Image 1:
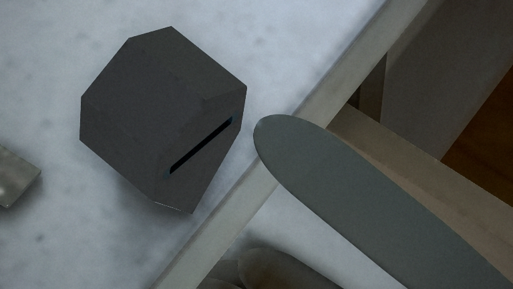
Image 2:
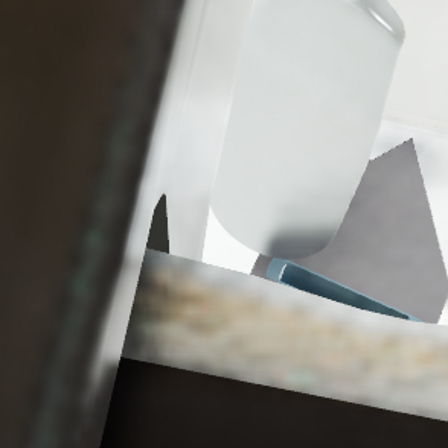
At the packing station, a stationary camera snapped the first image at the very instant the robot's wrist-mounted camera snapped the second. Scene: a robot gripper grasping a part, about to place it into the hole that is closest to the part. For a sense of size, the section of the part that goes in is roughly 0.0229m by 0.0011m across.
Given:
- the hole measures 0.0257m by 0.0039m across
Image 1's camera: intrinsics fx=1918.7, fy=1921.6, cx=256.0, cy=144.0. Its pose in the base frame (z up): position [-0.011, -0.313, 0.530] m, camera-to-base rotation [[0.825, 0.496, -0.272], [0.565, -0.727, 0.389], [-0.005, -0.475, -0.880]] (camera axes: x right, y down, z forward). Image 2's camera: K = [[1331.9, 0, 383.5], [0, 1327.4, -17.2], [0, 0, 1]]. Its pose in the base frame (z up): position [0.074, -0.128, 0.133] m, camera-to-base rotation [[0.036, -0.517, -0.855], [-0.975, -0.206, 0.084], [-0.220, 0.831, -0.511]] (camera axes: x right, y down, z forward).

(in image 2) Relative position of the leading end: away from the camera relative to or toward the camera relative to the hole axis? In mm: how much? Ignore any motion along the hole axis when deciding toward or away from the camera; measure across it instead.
Away, 0.3 mm

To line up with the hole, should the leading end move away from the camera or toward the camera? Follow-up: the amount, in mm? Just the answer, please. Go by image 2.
Toward, 0.3 mm

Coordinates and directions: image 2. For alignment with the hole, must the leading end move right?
Yes

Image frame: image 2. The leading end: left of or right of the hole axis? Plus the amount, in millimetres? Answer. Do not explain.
Left, 18.0 mm

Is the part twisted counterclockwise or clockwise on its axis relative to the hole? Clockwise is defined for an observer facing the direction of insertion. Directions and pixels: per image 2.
Counterclockwise

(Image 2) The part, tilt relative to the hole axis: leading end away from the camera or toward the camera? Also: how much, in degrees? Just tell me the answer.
Toward, 1°

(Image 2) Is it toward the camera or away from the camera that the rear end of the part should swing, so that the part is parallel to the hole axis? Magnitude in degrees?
Toward, 1°
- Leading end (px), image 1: x=259, y=120
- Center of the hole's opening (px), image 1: x=201, y=144
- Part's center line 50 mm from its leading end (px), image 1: x=392, y=229
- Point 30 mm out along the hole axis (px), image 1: x=280, y=209
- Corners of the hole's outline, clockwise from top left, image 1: x=170, y=167, x=232, y=115, x=231, y=123, x=169, y=175
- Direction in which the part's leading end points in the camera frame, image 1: [-0.73, -0.60, 0.32]
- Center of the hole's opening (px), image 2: x=344, y=298
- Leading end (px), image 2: x=258, y=250
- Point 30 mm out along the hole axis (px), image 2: x=370, y=248
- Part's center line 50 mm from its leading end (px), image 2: x=292, y=146
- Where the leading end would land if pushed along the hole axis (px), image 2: x=255, y=260
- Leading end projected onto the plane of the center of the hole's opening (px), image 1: x=244, y=108
